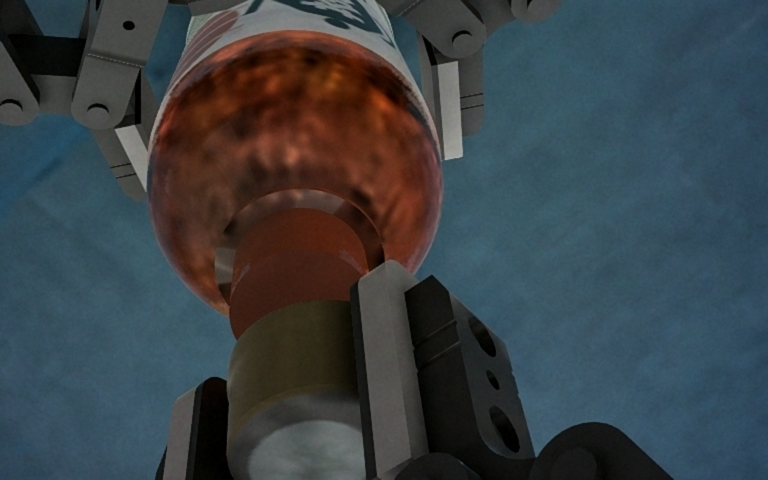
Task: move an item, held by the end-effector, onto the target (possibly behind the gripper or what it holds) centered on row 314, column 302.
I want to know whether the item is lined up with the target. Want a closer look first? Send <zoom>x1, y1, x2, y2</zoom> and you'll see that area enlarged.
<zoom>150, 110, 520, 480</zoom>
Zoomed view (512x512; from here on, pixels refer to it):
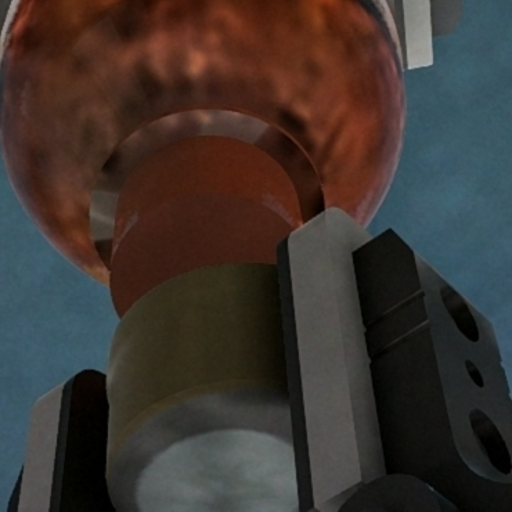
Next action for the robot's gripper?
Swing the item's rear end 12 deg nearer to the camera, pivoting on its leading end. Shift the item 3.3 mm to the left and 1.7 mm nearer to the camera. Then guide it straight on.
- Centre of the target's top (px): (211, 282)
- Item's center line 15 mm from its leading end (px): (247, 464)
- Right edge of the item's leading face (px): (377, 353)
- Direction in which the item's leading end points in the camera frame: [-0.07, -0.62, 0.78]
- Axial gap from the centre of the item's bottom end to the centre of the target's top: 15.1 mm
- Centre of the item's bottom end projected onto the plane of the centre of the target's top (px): (238, 292)
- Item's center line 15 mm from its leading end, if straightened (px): (250, 442)
